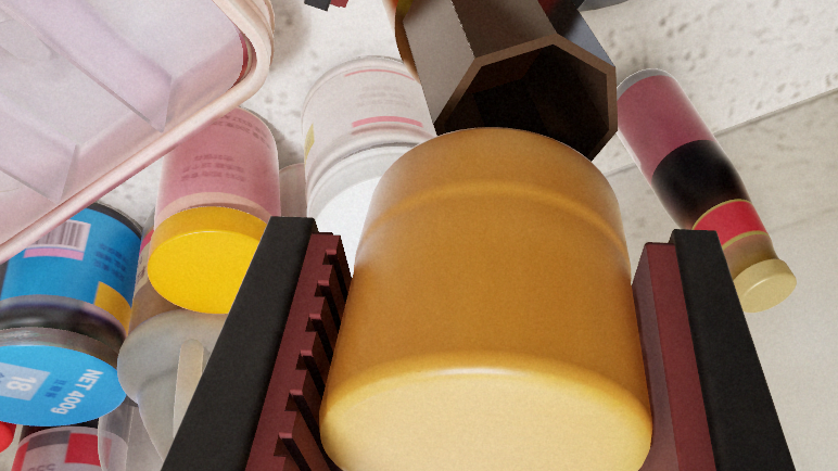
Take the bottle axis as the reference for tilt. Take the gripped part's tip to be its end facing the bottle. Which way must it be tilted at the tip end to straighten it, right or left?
left
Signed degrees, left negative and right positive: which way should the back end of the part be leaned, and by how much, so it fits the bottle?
+15°
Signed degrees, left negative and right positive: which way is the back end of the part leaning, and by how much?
-15°
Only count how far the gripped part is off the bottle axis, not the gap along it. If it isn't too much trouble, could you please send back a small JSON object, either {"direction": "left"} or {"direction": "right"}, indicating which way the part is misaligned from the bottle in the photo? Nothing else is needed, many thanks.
{"direction": "left"}
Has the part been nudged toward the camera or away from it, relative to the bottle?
Away from it
